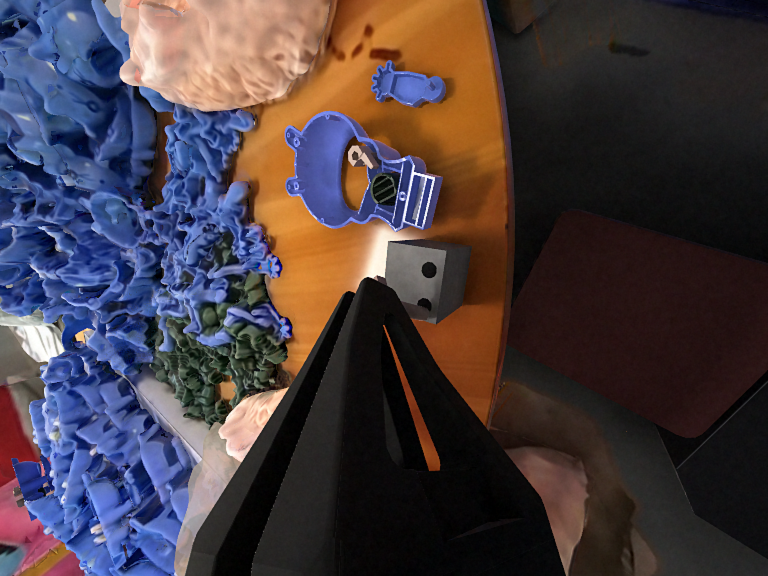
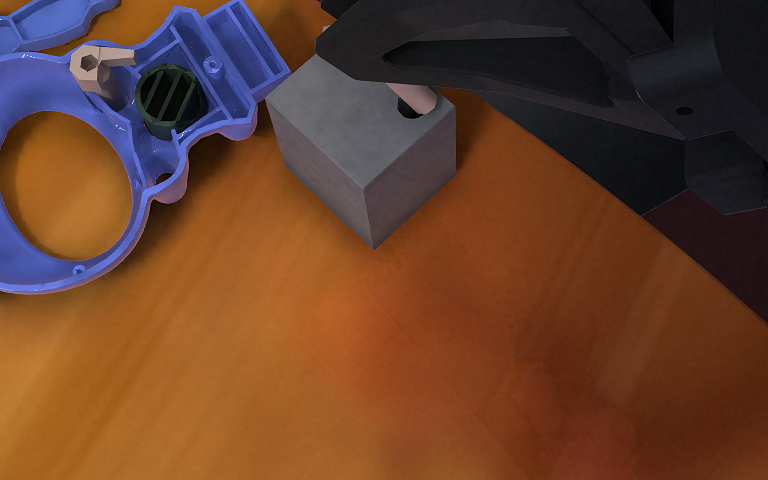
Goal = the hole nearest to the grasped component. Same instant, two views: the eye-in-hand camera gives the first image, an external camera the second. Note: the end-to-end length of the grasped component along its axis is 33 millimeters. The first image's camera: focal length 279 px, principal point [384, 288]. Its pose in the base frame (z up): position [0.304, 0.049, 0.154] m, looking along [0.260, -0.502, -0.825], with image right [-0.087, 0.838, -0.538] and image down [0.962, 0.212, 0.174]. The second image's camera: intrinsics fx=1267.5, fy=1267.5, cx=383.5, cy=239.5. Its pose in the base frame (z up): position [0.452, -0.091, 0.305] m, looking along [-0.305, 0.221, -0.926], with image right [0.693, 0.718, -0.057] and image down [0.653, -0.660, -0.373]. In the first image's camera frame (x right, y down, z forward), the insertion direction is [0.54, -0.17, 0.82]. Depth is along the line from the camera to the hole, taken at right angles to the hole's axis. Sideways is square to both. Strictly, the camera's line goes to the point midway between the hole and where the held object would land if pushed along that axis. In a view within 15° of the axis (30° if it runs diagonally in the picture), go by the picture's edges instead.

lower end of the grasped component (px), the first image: [423, 314]
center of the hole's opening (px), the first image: [424, 305]
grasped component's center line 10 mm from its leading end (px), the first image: [409, 310]
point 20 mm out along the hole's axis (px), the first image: [403, 316]
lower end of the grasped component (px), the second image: [425, 101]
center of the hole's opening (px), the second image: [412, 104]
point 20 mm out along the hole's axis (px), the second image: [409, 62]
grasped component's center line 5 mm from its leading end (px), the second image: [415, 92]
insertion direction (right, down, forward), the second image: [0.06, 0.37, 0.93]
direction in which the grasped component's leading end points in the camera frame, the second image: [0.48, 0.35, 0.80]
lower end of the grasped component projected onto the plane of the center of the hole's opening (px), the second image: [425, 108]
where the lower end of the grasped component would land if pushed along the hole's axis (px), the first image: [426, 312]
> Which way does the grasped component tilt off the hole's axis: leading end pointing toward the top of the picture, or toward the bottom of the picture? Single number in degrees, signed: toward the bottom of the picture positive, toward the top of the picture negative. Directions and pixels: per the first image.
+26
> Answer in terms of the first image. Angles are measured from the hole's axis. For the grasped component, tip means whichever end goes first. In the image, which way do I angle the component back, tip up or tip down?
Tip up
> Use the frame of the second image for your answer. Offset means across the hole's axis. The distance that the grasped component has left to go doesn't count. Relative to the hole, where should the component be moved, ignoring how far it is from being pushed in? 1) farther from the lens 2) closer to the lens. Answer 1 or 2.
1
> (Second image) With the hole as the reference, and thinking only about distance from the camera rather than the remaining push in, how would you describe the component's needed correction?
Further from the camera
